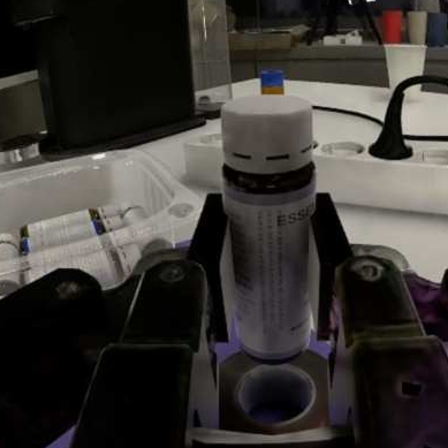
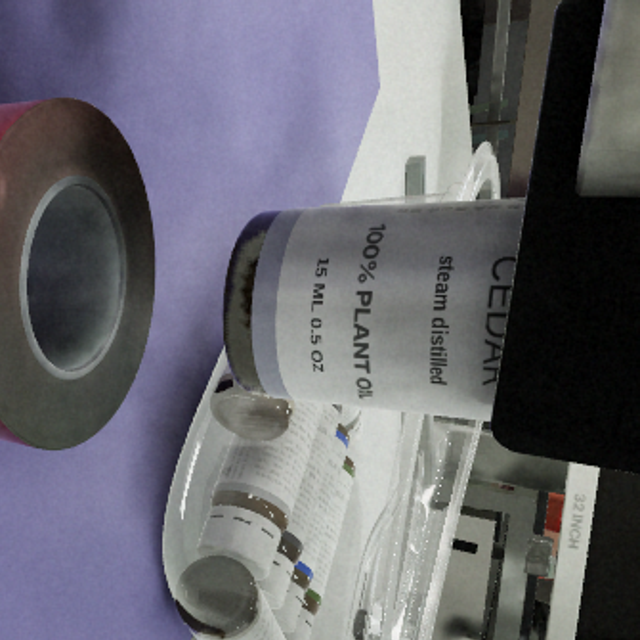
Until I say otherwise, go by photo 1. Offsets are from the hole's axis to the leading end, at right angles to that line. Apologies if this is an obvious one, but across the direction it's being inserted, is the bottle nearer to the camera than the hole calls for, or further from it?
further
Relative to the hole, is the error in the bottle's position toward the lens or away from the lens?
Away from the lens
